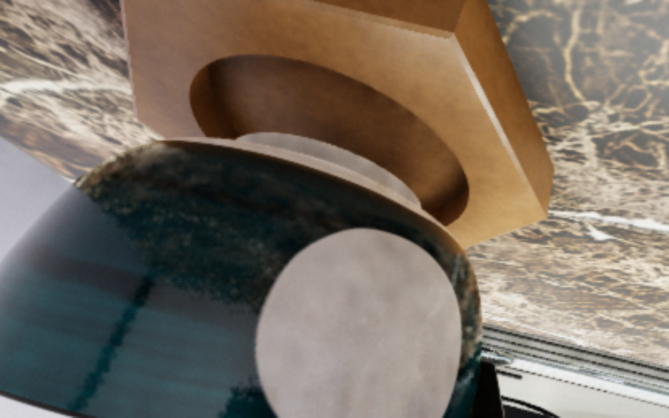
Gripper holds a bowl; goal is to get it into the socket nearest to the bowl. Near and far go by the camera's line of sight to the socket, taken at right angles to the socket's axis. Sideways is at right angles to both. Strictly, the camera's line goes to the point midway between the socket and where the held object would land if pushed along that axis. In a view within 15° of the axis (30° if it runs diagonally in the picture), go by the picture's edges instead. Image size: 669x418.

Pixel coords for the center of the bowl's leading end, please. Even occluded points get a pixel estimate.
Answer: (330, 185)

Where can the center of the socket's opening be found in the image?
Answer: (334, 167)

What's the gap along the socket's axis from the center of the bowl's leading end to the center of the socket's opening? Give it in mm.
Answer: 4 mm

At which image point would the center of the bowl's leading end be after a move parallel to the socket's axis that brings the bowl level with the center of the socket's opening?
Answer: (335, 175)

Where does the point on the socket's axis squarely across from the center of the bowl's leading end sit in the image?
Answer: (330, 178)

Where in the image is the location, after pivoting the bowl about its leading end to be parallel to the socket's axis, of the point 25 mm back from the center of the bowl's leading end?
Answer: (297, 258)

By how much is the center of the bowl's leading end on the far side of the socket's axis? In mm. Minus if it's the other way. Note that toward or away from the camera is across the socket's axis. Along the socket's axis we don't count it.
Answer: +5

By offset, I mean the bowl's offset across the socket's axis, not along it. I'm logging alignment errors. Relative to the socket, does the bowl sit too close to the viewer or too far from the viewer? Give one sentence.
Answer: It sits too far from the viewer.

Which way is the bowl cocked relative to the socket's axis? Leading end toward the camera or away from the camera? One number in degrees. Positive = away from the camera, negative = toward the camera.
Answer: -5

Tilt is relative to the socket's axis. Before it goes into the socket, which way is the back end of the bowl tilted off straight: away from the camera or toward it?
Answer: The back end is tilted 5° away from the camera.

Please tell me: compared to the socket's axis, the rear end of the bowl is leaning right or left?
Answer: right

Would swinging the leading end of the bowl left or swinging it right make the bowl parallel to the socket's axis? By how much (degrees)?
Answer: right, 3 deg

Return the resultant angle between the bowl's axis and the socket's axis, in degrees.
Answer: 6 deg
